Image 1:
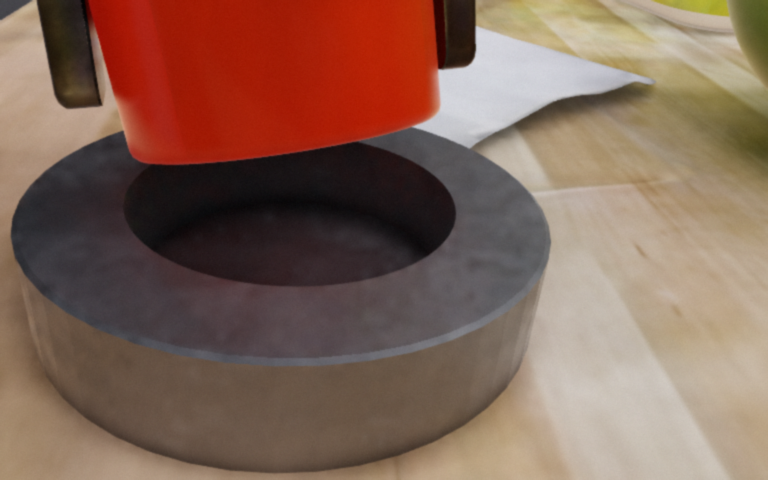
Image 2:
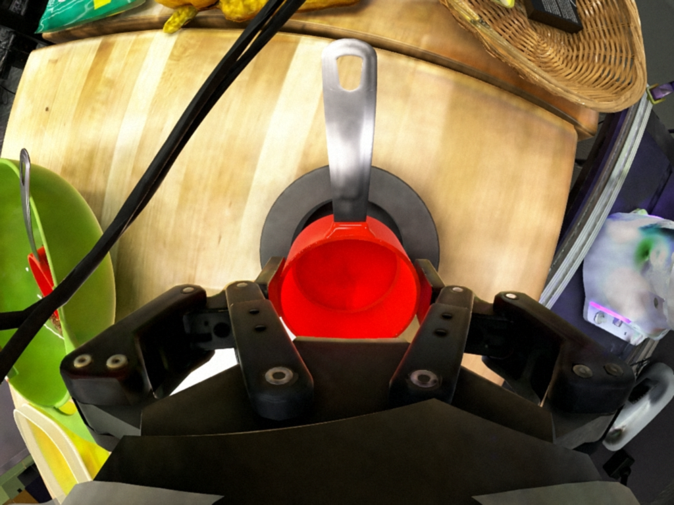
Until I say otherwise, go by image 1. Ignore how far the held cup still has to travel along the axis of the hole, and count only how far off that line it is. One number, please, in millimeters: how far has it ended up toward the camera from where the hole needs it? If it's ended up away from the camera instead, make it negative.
-4.2 mm
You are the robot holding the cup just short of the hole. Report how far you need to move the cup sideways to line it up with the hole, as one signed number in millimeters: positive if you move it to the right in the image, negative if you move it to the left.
+1.2 mm
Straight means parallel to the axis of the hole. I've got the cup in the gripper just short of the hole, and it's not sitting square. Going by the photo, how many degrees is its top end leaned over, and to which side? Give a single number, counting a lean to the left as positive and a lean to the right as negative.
10.8°
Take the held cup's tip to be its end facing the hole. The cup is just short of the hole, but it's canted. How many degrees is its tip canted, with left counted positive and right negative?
-10.8°
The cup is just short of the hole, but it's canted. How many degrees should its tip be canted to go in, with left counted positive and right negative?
+10.8°
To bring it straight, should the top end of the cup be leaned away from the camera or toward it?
Lean it 15.8 degrees toward the camera.
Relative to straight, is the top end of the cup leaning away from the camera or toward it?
It leans 15.8 degrees away from the camera.
